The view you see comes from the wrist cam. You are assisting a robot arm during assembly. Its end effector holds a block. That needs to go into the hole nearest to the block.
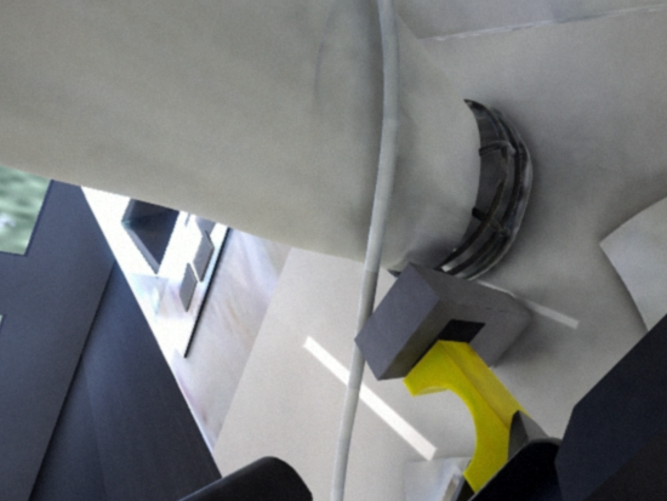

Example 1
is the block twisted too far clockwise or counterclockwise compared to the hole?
clockwise

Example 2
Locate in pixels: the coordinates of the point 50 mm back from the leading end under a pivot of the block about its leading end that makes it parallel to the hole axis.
(496, 442)

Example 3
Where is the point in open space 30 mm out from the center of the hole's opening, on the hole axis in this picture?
(485, 387)

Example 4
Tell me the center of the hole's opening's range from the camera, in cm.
17.8 cm

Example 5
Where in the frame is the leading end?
(436, 360)

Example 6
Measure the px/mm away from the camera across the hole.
0.8

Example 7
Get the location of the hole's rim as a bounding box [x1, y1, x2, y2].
[411, 318, 486, 366]

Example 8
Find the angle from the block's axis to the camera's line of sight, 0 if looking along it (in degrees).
68°

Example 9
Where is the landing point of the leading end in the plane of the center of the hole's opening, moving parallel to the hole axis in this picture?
(435, 358)

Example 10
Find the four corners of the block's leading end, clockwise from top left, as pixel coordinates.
(436, 339), (467, 342), (437, 377), (401, 380)

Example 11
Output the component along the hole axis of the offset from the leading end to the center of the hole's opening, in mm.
1.4 mm

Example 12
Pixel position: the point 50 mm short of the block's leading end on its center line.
(497, 441)

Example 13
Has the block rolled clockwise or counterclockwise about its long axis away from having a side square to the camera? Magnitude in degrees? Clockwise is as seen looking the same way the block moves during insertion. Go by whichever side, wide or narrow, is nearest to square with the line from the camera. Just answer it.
Counterclockwise, 26°
